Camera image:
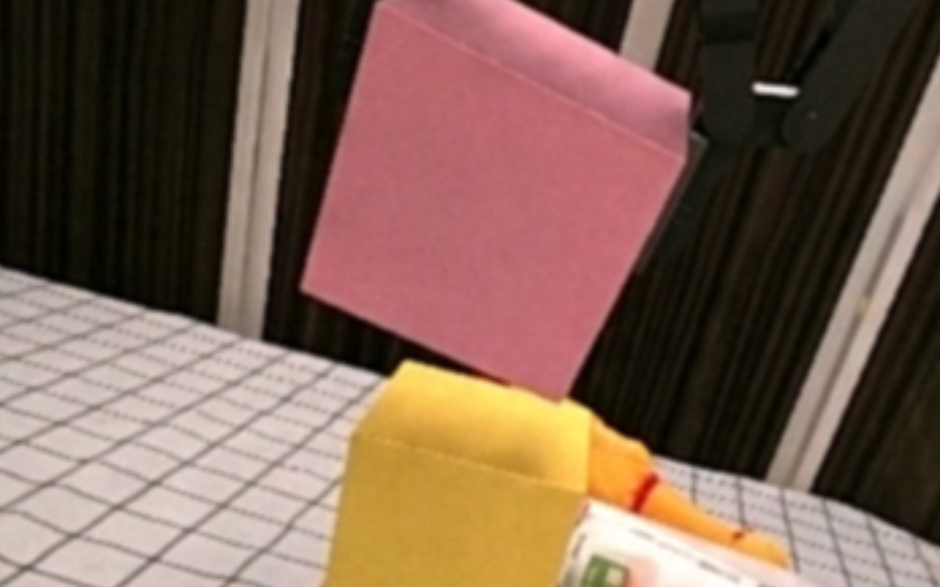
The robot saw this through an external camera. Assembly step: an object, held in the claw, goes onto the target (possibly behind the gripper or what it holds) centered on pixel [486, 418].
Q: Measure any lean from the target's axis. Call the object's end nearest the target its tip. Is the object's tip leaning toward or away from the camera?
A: It's leaning away from the camera.

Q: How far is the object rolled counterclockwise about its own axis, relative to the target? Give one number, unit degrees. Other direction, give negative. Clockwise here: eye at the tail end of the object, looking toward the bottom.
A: -1

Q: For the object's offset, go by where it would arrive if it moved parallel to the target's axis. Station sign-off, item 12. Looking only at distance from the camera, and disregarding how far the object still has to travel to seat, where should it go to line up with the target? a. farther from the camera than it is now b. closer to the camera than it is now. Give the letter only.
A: a

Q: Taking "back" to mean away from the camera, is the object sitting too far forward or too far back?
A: too far forward

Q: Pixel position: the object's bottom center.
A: (465, 294)

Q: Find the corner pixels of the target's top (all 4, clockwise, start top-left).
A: (404, 358), (591, 410), (587, 493), (348, 430)

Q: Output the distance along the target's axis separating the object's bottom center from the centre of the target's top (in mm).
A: 43.7

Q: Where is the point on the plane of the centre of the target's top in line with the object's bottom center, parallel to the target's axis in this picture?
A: (435, 431)

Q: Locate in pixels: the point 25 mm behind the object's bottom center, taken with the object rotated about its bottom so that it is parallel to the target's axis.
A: (485, 207)
